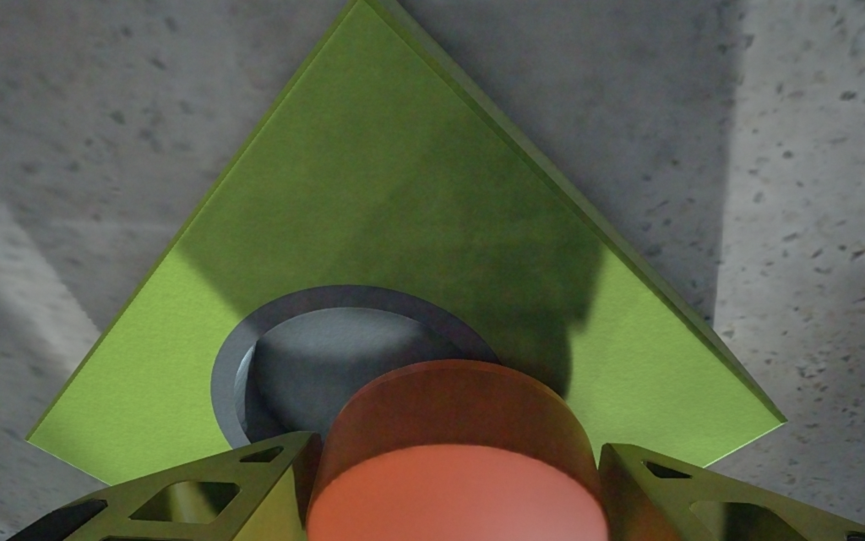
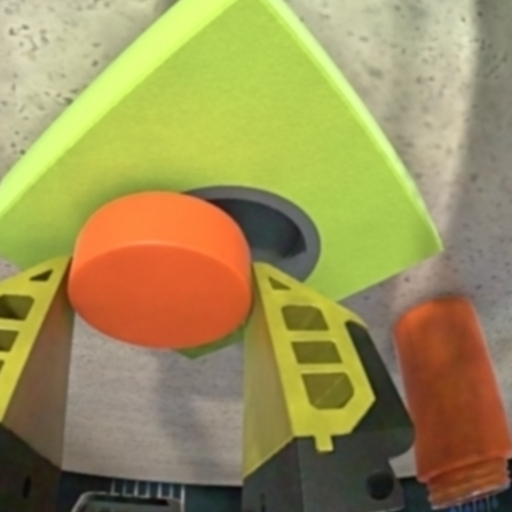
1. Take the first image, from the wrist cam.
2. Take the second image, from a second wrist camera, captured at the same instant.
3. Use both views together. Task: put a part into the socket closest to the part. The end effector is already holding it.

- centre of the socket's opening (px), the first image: (362, 416)
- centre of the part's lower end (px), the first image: (456, 457)
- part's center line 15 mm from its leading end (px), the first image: (456, 529)
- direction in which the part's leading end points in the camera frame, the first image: [0.05, -0.49, 0.87]
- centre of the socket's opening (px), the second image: (224, 258)
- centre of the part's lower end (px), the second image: (163, 254)
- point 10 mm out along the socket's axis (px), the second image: (225, 284)
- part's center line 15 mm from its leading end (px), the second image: (159, 296)
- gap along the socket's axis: 0.48 cm
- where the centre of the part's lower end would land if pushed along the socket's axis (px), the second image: (164, 242)
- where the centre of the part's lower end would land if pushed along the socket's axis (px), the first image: (456, 438)
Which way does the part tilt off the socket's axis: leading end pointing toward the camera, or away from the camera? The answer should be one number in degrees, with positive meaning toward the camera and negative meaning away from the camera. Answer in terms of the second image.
-1
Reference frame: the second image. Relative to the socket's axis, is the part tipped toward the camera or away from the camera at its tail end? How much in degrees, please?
toward, 1 degree
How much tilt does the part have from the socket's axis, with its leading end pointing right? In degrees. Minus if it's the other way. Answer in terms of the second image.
-1
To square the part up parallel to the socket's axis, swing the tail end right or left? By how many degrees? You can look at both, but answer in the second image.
left, 1 degree
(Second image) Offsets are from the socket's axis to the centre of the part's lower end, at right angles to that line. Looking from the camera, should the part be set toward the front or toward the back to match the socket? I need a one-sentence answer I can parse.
It should be set toward the back.
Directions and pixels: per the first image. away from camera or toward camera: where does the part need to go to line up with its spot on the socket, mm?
toward camera, 3.6 mm
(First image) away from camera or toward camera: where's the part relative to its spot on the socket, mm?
away from camera, 3.6 mm
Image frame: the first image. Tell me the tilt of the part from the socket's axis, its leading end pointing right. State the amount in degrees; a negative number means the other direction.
0
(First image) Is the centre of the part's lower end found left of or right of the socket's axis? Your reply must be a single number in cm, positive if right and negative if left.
1.96
